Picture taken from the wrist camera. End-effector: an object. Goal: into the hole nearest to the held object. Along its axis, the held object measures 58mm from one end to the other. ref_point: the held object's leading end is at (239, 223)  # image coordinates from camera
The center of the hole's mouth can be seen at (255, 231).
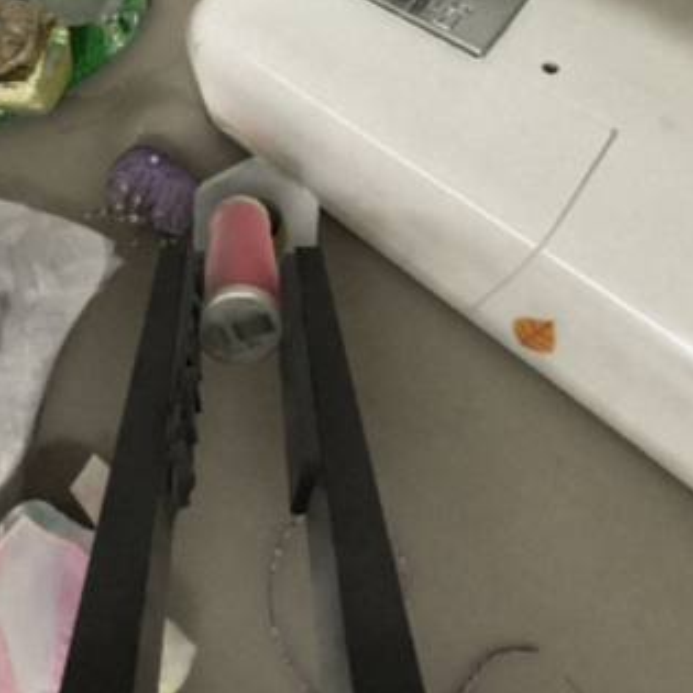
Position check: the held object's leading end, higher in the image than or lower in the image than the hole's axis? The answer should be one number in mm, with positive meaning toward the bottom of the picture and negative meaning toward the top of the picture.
-5
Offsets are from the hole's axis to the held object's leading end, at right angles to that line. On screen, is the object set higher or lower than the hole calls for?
higher
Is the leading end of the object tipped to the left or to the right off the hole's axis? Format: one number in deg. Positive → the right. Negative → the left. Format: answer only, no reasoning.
-1
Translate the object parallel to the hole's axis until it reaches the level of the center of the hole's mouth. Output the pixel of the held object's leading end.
(239, 217)
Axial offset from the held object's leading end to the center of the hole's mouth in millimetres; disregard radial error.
Can't tell exactly from nearly end-on: about 6 to 24 mm. A look from the side would settle it.
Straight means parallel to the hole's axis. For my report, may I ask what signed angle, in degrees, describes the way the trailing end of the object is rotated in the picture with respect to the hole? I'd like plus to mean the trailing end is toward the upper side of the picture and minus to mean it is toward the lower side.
-15°
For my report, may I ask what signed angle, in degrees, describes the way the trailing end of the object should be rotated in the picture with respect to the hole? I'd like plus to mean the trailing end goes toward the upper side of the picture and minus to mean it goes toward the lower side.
+15°
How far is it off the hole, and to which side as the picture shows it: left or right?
6 mm to the left
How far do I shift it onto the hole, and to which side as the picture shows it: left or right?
6 mm to the right
